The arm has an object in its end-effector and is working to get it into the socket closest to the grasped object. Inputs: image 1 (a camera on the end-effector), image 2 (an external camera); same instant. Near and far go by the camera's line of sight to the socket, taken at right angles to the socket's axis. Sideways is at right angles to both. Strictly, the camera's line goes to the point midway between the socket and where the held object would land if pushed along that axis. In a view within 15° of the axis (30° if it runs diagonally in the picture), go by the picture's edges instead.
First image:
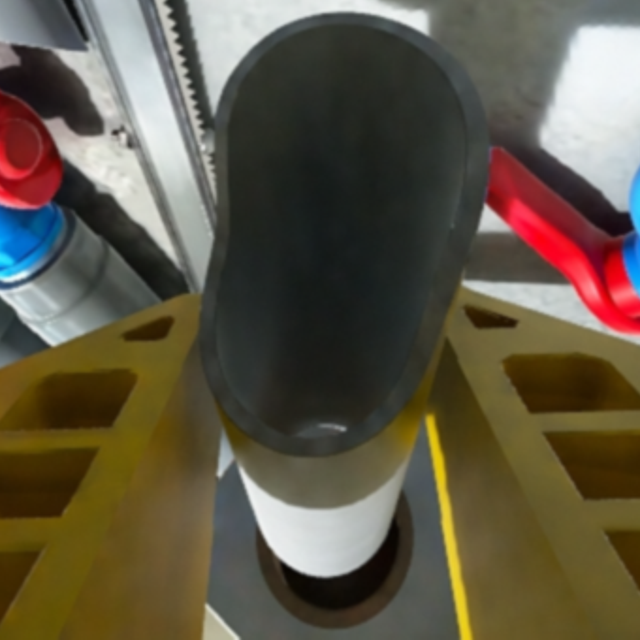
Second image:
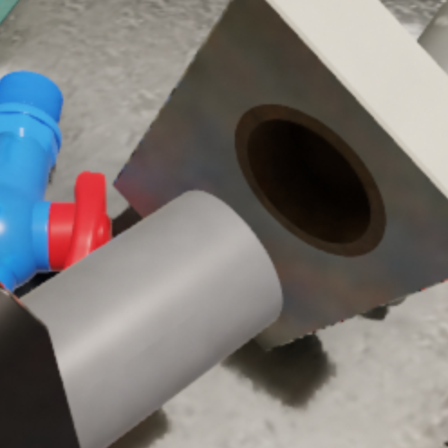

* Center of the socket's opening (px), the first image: [333, 529]
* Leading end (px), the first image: [324, 492]
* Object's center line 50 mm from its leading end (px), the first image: [321, 402]
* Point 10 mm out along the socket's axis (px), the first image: [328, 515]
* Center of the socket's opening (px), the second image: [306, 183]
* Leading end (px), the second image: [228, 257]
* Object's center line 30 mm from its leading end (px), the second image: [90, 353]
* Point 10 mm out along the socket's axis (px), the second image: [271, 216]
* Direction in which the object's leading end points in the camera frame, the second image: [0.77, -0.53, 0.35]
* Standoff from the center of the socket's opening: 21 mm
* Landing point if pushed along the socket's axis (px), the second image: [303, 186]
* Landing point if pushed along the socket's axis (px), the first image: [336, 524]
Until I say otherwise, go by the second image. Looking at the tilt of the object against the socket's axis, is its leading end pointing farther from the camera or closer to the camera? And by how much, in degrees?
0°
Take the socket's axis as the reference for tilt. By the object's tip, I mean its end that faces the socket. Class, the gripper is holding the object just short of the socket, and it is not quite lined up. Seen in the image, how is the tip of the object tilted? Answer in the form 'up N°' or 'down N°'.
down 8°
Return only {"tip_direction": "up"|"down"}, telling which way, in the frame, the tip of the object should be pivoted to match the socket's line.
{"tip_direction": "up"}
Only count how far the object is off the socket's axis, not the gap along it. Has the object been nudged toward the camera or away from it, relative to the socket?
Away from it
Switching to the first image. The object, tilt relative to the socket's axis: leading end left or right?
Left
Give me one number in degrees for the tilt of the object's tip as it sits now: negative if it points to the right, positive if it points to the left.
+5°
